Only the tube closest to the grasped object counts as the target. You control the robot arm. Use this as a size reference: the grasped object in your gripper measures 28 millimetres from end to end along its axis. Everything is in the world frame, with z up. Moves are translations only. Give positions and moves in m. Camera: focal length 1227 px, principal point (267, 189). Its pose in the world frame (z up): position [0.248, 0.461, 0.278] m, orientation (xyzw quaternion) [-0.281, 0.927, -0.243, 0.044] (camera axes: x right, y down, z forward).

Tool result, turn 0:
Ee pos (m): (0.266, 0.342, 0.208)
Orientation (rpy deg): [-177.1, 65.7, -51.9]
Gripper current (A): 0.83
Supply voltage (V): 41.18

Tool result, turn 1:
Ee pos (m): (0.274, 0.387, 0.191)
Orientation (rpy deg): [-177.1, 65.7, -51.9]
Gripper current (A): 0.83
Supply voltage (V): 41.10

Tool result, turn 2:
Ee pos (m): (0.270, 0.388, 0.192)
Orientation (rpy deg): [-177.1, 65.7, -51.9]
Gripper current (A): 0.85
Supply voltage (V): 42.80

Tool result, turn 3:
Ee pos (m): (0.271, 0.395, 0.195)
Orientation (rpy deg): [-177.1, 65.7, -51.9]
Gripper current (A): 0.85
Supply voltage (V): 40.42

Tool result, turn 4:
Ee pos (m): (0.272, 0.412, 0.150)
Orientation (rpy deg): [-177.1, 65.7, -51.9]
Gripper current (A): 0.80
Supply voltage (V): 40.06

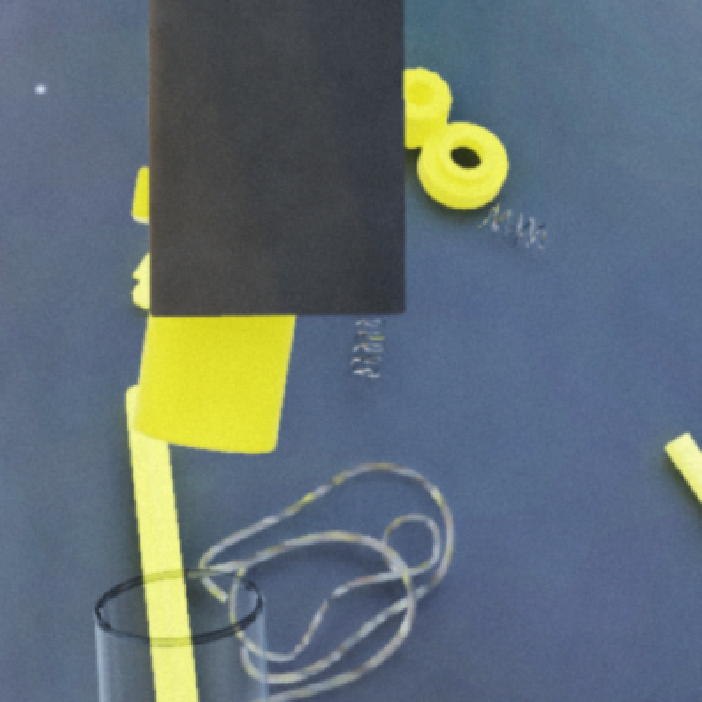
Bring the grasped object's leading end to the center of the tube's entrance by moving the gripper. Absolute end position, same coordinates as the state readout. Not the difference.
(0.265, 0.426, 0.141)
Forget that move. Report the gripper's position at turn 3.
(0.271, 0.395, 0.195)
